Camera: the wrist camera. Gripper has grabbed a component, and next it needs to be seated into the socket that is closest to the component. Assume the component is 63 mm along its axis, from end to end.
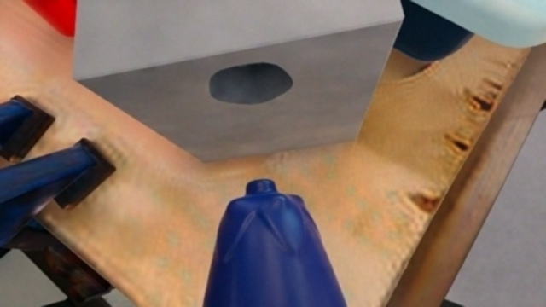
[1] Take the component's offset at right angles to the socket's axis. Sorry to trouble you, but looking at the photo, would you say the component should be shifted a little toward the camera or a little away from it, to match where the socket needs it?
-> away

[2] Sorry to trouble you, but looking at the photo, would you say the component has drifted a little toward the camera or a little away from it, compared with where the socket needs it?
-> toward

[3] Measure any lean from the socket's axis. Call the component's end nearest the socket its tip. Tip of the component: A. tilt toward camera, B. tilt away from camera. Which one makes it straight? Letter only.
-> B

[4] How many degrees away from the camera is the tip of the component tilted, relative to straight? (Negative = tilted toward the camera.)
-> -2.7°

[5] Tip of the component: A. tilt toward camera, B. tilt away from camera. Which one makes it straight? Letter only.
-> B
